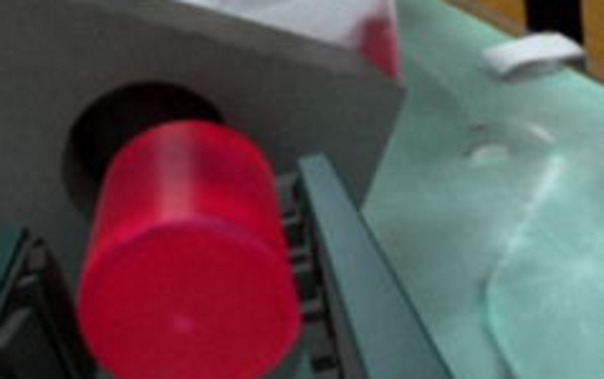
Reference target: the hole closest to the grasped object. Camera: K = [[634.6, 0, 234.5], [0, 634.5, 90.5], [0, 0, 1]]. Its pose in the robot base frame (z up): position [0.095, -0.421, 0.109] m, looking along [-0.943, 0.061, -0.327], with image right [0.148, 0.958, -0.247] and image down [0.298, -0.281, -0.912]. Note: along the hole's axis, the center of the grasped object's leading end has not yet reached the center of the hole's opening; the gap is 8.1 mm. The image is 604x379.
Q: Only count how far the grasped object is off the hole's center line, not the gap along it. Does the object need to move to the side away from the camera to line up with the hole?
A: No
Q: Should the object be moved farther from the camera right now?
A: No
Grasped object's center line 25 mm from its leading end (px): (188, 301)
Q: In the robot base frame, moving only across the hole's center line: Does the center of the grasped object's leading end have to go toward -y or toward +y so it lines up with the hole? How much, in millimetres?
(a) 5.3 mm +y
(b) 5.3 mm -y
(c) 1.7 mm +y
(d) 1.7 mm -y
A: b
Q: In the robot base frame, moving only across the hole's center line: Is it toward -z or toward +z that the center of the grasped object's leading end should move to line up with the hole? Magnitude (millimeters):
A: +z, 4.1 mm
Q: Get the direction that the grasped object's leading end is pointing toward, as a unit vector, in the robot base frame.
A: [-0.99, 0.10, 0.07]
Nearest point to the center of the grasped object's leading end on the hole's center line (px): (150, 185)
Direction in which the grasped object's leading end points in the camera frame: [-0.07, -0.39, 0.92]
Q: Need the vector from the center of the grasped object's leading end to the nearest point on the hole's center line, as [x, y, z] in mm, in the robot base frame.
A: [0.0, -5.3, 4.1]
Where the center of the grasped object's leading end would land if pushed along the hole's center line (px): (185, 176)
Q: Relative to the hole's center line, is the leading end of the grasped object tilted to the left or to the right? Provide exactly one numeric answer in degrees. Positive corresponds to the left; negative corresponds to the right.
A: -5
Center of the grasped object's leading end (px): (188, 197)
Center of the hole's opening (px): (149, 164)
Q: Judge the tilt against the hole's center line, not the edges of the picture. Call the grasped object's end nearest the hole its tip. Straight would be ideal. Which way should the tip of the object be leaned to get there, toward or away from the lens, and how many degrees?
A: Away from the lens, 5°
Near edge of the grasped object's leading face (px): (180, 119)
